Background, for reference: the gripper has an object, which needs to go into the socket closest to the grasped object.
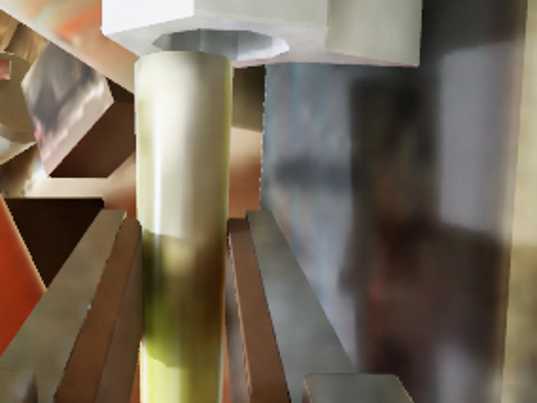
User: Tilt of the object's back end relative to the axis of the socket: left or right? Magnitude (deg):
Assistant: Right, 2.0°
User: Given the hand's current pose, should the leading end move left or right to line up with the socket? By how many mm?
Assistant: Right, 5.2 mm
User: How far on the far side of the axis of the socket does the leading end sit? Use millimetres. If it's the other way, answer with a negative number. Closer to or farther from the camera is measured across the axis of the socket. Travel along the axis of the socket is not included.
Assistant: 2.6
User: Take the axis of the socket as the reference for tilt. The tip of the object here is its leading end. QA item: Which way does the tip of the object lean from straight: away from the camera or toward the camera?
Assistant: The tip leans 3.1° away from the camera.
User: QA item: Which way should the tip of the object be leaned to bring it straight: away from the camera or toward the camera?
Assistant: The tip should be leaned 3.1° toward the camera.
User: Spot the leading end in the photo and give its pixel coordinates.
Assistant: [183, 64]
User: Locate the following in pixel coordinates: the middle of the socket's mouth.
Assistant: [220, 46]
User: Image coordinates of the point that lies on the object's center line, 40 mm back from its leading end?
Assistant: [181, 339]
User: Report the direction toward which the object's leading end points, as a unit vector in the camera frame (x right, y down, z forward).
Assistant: [0.01, -1.00, 0.03]
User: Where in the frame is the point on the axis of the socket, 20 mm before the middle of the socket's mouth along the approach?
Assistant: [214, 188]
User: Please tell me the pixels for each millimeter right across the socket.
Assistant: 7.1
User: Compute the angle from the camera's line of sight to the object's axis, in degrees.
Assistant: 76.7°
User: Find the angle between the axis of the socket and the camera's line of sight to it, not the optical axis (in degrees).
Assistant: 78.0°
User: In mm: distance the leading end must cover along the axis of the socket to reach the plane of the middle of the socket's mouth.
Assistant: 2.2 mm
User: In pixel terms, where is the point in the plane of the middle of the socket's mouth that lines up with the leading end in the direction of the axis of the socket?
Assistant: [184, 49]
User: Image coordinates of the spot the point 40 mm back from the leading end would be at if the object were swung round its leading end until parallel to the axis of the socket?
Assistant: [172, 335]
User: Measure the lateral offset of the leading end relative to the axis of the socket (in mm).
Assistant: 5.8 mm
